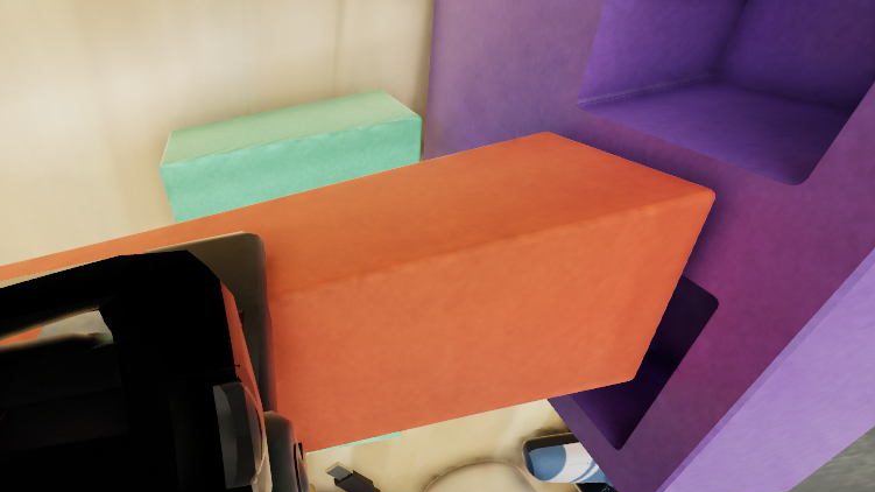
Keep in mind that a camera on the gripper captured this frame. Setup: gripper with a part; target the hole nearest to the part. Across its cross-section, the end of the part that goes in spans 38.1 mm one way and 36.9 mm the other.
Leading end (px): (590, 249)
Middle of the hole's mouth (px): (584, 317)
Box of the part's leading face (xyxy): [519, 129, 728, 381]
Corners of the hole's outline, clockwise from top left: (551, 189), (724, 299), (618, 453), (512, 326)
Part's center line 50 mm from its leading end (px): (341, 308)
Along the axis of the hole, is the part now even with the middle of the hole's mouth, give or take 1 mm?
Yes
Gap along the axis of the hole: 1 mm
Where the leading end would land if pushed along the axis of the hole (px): (595, 248)
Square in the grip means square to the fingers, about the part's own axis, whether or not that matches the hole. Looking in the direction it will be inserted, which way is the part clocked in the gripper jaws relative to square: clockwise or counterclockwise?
Counterclockwise
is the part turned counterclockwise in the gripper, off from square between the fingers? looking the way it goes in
yes
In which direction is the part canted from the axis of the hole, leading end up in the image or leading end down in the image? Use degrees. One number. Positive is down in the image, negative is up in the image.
-2
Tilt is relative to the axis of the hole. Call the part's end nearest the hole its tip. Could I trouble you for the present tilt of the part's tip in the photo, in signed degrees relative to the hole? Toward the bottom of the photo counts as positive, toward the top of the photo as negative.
-2°
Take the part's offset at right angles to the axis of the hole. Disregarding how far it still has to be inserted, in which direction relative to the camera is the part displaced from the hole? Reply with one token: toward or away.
toward
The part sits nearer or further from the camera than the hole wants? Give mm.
Nearer, 7 mm.
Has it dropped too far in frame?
No
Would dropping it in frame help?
Yes
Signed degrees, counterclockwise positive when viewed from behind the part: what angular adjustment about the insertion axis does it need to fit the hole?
-3
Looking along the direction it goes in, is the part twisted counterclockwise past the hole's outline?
Yes.
